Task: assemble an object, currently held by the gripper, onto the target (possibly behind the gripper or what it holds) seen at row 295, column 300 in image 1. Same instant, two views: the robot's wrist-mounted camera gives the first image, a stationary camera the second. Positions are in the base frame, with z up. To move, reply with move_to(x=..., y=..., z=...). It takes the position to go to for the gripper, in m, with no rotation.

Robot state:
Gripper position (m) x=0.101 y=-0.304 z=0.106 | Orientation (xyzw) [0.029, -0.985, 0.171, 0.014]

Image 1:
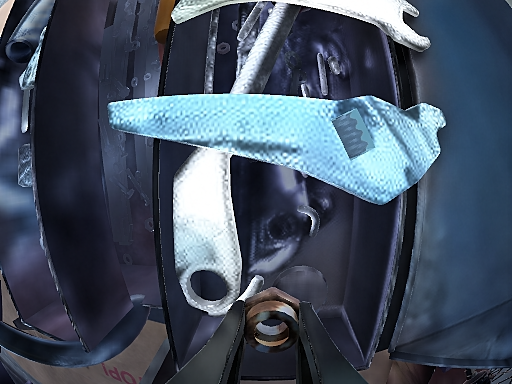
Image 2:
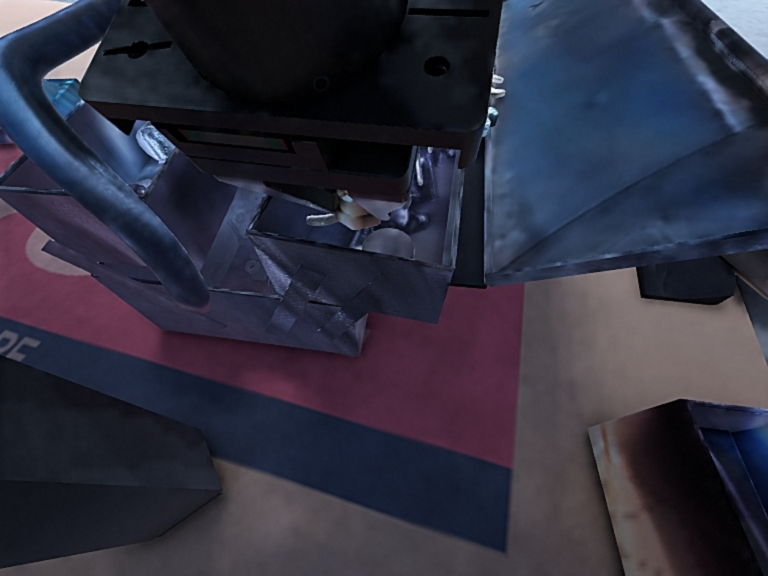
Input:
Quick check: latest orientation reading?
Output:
[0.029, -0.985, 0.171, 0.014]

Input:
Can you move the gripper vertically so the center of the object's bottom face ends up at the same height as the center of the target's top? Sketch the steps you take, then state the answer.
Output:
Now at x=0.101 y=-0.304 z=0.106
Move by x=0.000 y=0.000 z=-0.020
x: 0.101 + 0.000 = 0.101
y: -0.304 + 0.000 = -0.304
z: 0.106 - 0.020 = 0.086
Answer: move_to(x=0.101, y=-0.304, z=0.086)

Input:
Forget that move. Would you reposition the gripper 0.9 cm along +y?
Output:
move_to(x=0.101, y=-0.295, z=0.106)
